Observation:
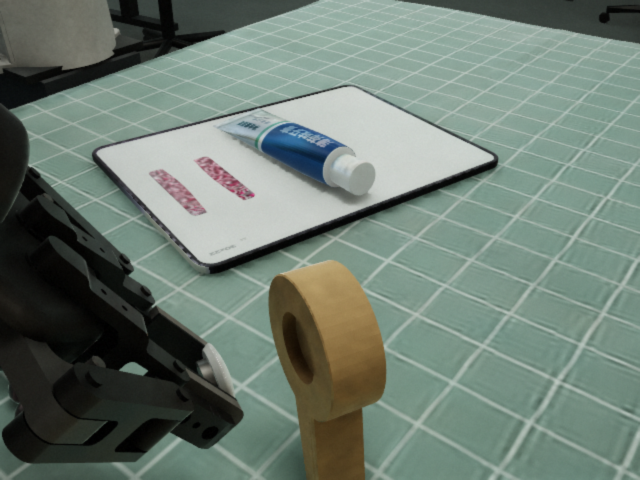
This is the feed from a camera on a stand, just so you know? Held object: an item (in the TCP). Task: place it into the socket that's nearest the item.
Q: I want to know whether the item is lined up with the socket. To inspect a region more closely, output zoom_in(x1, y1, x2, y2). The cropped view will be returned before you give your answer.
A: zoom_in(180, 270, 350, 440)
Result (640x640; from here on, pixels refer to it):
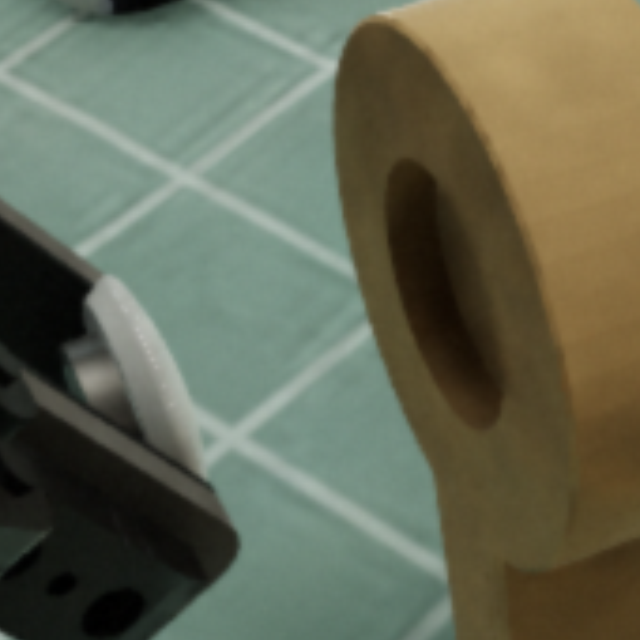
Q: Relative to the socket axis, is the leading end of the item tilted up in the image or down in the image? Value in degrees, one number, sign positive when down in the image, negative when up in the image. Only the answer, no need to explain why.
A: -4
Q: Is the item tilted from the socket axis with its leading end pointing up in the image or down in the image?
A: Up
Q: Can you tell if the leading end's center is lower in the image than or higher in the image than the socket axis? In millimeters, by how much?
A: 1.3 mm lower
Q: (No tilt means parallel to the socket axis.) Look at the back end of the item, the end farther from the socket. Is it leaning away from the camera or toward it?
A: Away
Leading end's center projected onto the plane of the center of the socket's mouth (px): x=435, y=308
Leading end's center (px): x=184, y=390
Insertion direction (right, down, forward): [0.90, -0.24, 0.38]
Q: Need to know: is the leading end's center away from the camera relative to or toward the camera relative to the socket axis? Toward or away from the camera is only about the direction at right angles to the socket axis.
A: Away
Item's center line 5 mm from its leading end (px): x=141, y=408
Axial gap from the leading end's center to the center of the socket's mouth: 30.1 mm
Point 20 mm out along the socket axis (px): x=275, y=348
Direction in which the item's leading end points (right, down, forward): [0.89, -0.32, 0.31]
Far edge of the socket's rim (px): x=403, y=307
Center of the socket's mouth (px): x=441, y=294
